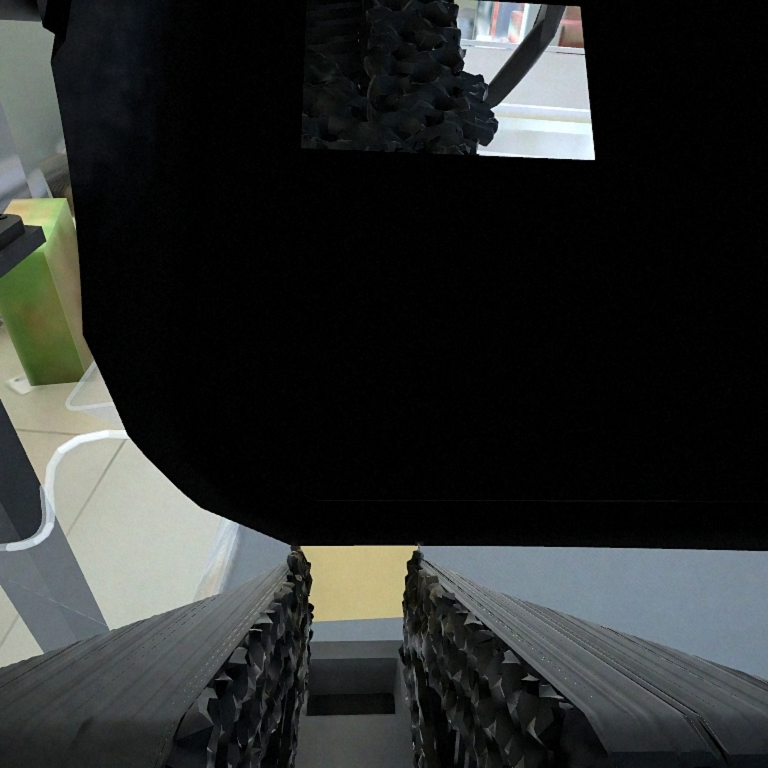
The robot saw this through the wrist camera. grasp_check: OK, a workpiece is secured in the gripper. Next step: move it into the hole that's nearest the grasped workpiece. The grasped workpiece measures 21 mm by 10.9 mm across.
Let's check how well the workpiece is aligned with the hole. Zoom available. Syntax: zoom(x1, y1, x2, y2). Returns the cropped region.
zoom(240, 510, 480, 750)
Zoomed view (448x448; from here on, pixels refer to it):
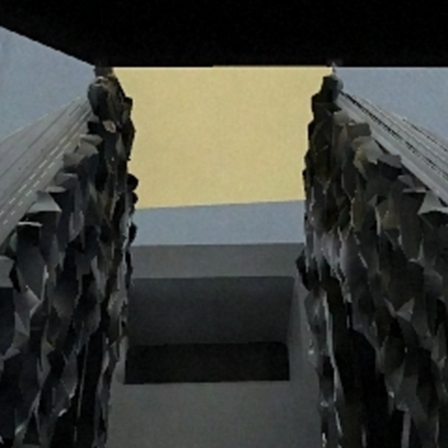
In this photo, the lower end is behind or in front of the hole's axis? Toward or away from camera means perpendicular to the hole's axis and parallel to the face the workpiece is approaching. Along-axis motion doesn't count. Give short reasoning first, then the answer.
Lower end at (215, 164), hole at (210, 327)
Gap along the axis ≈ 34.6 mm
Pushed straight in, it lands at (209, 315)
Its miss has a component of 12.3 px away from the viewer
Scale that way ≈ 8.1 px/mm
Offset = 12.3 / 8.1 = 1.5 mm
So: behind
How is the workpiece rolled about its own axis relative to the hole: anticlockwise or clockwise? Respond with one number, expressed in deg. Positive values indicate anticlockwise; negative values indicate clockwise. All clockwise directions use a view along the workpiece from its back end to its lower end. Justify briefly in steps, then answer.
Across its lower end, its midline runs from (117, 168) to (312, 159)
Matched to the hole, that would run from (117, 165) to (312, 163)
So it's rolled about 2° anticlockwise
So: 2
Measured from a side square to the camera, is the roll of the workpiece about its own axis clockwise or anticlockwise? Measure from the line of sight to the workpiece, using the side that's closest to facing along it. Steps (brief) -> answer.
Across its lower end, its midline runs from (117, 168) to (312, 159)
Square to the camera, that would run from (117, 162) to (312, 166)
So it's rolled about 5° anticlockwise
So: anticlockwise
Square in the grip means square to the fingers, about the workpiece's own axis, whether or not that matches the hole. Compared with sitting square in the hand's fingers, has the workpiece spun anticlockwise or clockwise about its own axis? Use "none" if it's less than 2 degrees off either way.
anticlockwise
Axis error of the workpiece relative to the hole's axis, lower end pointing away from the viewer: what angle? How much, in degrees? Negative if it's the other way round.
-7
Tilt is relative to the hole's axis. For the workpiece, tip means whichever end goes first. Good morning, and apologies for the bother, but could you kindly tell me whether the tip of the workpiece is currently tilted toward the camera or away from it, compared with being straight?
Toward
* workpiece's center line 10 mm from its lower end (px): (217, 99)
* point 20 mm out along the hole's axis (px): (213, 247)
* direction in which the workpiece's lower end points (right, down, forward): [-0.05, 0.86, 0.51]
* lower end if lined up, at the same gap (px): (216, 177)
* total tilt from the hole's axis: 7 degrees
